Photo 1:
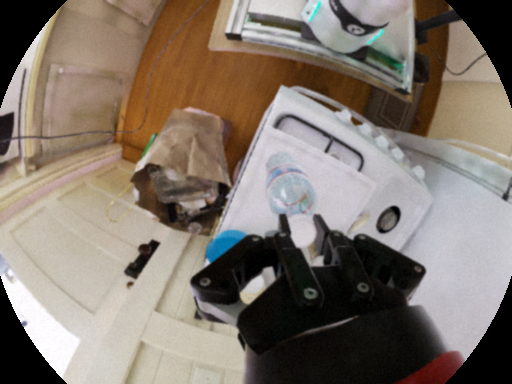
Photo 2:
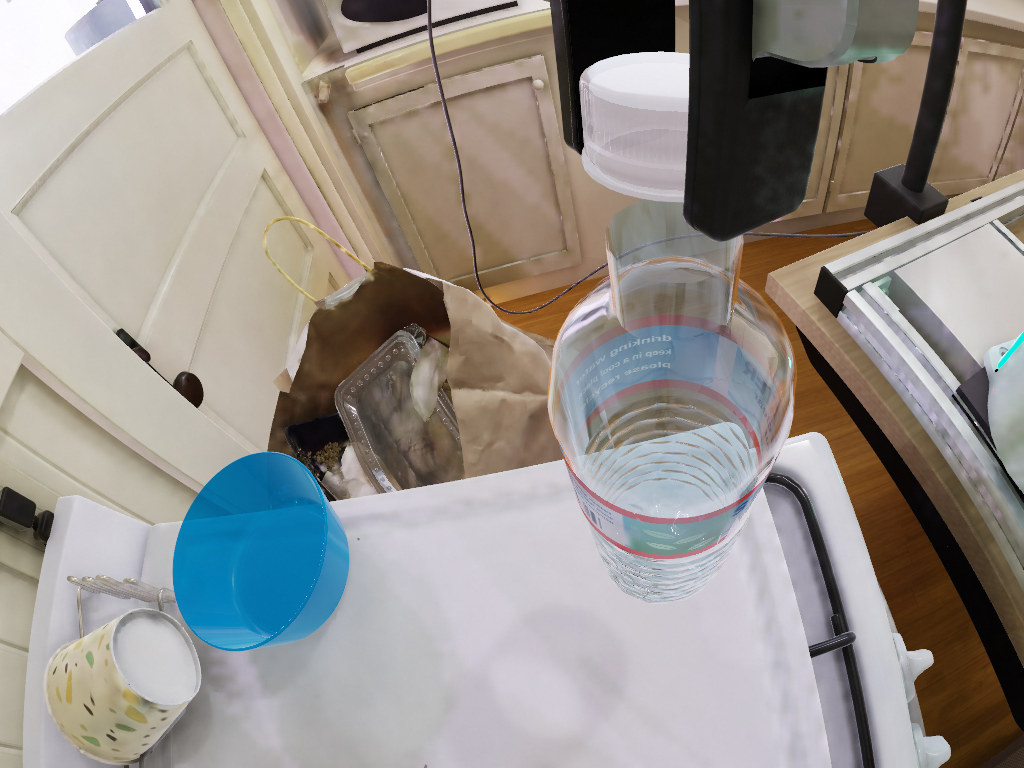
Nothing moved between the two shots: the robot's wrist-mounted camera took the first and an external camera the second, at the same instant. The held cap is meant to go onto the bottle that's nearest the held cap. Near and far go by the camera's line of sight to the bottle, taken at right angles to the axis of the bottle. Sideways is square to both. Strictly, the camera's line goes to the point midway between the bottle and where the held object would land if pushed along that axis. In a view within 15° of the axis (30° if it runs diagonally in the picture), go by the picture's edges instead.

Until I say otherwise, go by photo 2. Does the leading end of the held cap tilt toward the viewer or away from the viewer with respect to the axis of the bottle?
toward
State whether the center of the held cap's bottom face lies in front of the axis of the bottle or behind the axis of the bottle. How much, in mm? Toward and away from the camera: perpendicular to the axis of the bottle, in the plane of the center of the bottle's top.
behind, 3.5 mm
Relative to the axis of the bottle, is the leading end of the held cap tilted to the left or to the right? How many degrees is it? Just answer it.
left, 3 deg
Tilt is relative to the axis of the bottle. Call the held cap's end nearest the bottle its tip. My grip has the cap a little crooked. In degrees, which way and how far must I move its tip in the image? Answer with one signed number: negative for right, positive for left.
-3°
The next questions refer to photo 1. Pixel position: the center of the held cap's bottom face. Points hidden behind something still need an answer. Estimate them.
(299, 227)
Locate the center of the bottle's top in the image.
(299, 221)
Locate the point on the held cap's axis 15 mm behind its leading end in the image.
(301, 235)
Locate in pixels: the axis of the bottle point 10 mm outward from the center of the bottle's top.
(301, 227)
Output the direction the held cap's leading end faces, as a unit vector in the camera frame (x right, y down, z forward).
[0.06, -0.31, 0.95]
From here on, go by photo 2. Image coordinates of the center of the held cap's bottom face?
(668, 157)
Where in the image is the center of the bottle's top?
(673, 234)
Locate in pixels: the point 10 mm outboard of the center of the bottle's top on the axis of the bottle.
(672, 187)
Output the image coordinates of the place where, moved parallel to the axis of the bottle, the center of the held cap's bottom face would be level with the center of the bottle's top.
(671, 221)
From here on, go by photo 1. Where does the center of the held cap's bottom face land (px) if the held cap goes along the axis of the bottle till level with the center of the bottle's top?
(296, 219)
